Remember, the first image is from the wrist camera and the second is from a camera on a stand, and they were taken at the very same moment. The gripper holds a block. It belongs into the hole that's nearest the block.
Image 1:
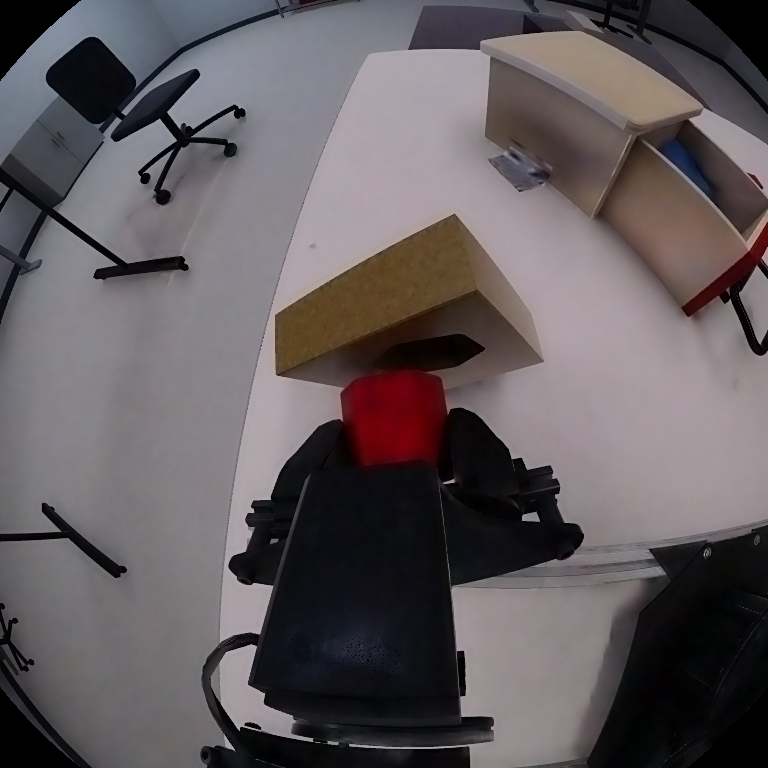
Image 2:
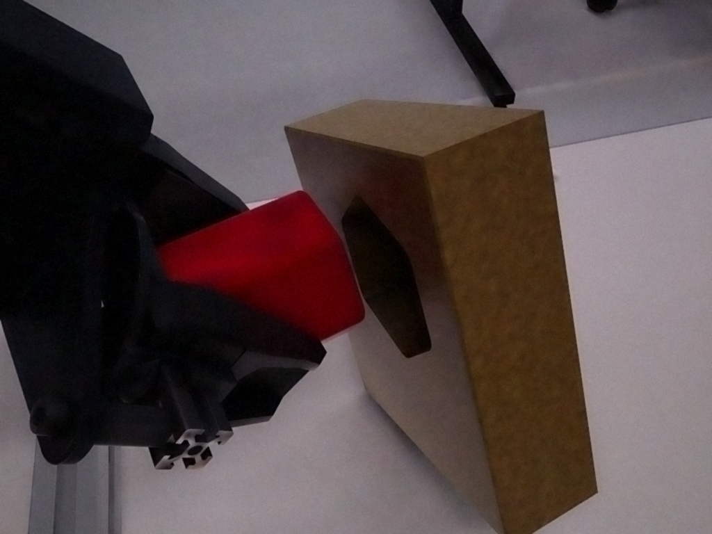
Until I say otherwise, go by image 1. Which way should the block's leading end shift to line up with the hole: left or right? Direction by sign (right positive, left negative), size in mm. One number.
17.1
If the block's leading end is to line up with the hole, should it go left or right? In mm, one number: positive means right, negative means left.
17.1
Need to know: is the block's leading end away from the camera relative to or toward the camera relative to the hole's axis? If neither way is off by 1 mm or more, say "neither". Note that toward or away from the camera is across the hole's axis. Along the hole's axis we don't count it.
Away
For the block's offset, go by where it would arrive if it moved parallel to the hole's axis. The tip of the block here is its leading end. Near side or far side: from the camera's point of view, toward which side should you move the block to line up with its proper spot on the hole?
Near side
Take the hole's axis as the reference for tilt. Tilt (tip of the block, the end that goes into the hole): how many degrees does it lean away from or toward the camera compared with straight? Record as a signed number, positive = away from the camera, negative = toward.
-2°
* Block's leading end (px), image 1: (390, 383)
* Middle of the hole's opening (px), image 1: (429, 357)
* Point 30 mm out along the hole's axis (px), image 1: (440, 432)
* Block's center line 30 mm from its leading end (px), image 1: (400, 456)
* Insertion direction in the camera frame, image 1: [-0.12, -0.96, 0.25]
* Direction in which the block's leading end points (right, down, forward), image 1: [-0.13, -0.97, 0.22]
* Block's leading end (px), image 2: (331, 260)
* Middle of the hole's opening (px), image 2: (382, 279)
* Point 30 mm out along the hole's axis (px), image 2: (274, 327)
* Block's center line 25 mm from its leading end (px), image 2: (247, 297)
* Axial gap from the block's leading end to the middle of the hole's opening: 6.5 mm
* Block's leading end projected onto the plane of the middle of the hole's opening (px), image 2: (352, 251)
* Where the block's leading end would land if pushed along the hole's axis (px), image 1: (388, 368)
